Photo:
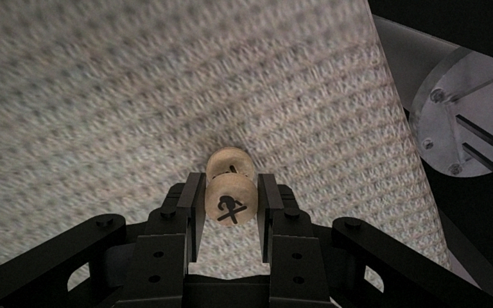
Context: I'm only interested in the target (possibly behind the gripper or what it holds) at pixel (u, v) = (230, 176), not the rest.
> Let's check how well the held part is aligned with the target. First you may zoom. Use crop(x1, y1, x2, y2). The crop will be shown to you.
crop(180, 110, 290, 220)
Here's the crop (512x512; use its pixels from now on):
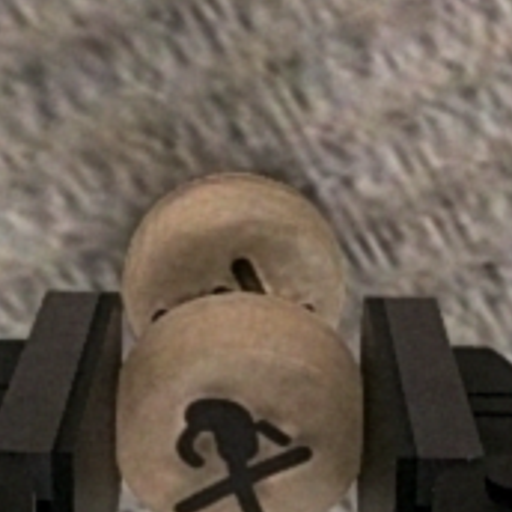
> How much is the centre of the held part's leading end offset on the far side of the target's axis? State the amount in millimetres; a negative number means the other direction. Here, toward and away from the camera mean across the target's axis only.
-3.5
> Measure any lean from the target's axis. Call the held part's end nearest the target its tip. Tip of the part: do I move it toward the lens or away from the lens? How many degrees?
Away from the lens, 3°
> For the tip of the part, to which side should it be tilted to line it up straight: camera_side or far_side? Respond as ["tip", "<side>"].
["tip", "far_side"]
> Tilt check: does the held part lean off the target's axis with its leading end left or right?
Right
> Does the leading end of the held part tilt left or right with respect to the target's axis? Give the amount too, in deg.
Right, 5°
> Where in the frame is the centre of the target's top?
(237, 309)
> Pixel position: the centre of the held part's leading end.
(241, 383)
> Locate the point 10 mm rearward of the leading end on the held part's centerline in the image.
(239, 449)
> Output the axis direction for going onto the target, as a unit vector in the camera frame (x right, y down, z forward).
[-0.10, -0.49, 0.86]
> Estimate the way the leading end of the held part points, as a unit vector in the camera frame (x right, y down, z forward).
[-0.02, -0.54, 0.84]
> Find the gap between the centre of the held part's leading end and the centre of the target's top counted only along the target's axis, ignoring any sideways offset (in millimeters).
18.8 mm
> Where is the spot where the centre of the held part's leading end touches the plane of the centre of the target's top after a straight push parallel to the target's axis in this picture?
(230, 282)
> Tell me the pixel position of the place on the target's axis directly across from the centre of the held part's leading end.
(248, 410)
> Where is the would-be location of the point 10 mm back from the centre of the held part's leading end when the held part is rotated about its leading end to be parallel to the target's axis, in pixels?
(248, 445)
